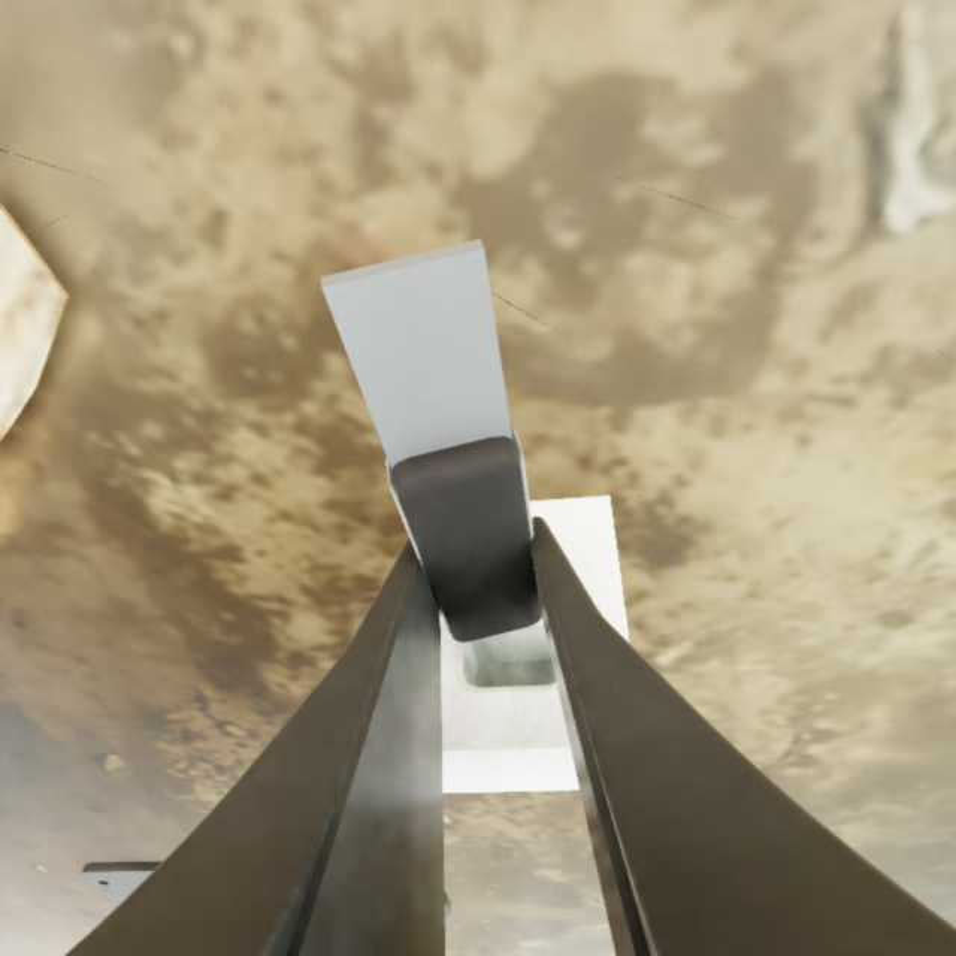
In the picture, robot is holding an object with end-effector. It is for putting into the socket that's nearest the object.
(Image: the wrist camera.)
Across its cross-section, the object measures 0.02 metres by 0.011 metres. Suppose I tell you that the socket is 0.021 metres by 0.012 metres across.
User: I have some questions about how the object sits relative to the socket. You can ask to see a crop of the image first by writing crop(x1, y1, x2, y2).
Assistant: crop(270, 430, 610, 770)
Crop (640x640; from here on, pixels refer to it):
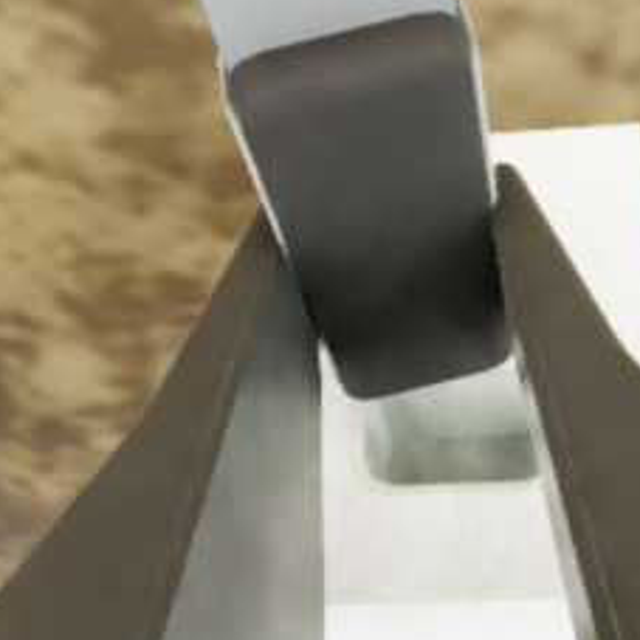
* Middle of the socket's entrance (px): [459, 429]
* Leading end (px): [424, 351]
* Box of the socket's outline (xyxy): [363, 375, 557, 486]
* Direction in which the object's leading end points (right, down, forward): [0.14, 0.61, 0.78]
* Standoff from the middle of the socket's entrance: 4.5 mm
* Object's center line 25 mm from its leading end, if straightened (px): [392, 233]
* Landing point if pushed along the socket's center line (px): [429, 369]
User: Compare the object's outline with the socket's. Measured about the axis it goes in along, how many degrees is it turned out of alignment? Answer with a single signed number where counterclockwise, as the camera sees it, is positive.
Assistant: +12 degrees
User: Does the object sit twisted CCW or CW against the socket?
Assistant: It sits twisted 12° CCW.
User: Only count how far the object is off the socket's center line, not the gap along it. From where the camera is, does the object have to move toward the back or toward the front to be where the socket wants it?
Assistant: front
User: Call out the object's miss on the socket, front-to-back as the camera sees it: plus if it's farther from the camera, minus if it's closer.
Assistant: +7.9 mm
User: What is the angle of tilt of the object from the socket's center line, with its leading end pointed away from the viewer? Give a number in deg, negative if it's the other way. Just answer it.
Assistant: 0
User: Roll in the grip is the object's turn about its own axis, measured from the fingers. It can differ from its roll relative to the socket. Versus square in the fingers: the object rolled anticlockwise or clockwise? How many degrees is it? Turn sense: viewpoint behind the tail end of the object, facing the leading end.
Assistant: Anticlockwise, 7°
